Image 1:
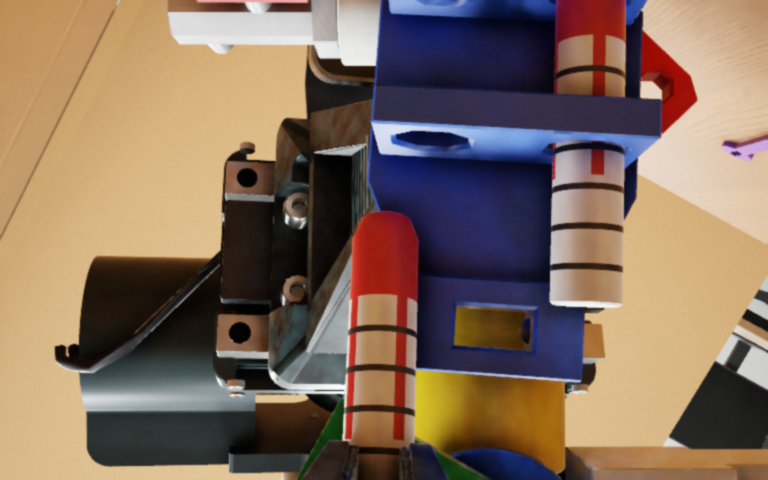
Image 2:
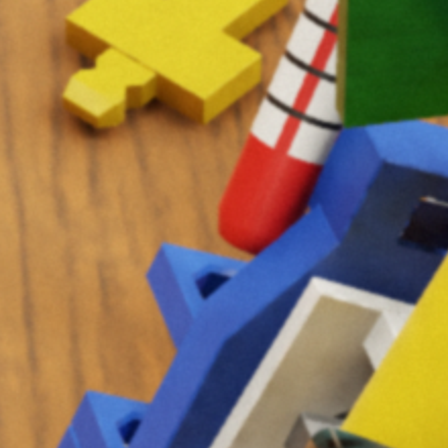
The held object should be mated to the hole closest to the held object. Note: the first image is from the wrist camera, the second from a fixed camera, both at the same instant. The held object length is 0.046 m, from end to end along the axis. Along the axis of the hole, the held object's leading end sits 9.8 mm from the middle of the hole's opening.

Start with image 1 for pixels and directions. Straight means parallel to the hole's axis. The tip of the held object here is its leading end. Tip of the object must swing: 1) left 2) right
2
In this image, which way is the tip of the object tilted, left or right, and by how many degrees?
Left, 2 degrees
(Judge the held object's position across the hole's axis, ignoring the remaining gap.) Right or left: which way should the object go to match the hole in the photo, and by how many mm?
Right, 5.6 mm
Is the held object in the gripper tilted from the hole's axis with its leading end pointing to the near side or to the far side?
Far side
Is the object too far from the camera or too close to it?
Too far from the camera, by 6.0 mm.
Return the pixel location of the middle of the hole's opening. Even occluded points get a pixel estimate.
[432, 141]
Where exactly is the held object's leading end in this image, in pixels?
[386, 219]
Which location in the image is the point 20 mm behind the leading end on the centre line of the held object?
[381, 363]
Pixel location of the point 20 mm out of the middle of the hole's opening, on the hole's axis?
[424, 293]
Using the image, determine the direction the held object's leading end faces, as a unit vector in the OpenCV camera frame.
[0.03, -0.94, 0.34]
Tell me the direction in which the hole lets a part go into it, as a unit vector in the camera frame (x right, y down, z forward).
[0.06, -0.99, 0.11]
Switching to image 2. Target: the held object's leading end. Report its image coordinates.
[245, 245]
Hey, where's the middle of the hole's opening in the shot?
[239, 296]
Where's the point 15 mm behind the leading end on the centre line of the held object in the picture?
[300, 120]
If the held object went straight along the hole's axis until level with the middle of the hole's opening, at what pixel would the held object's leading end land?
[207, 316]
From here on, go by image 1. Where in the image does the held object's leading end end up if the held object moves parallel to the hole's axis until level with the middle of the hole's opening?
[390, 149]
